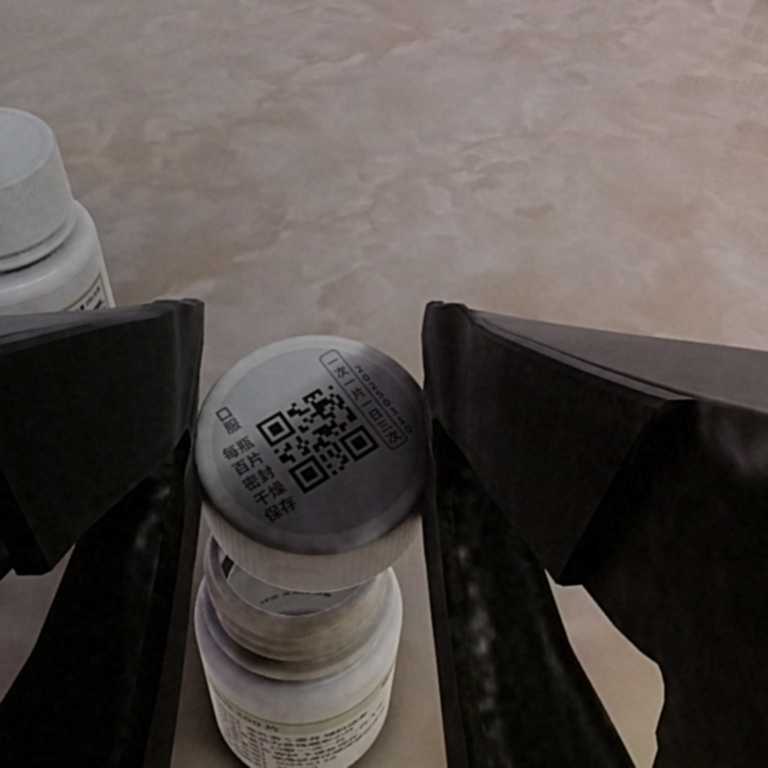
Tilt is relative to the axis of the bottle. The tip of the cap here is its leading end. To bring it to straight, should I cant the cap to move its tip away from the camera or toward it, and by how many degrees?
Tip toward the camera, 12°
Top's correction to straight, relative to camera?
12° away from the camera.
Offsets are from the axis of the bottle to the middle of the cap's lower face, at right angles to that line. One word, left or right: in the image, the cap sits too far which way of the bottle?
right
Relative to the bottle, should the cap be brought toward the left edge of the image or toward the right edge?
It should be brought toward the left edge.
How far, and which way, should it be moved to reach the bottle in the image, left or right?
2.5 mm left
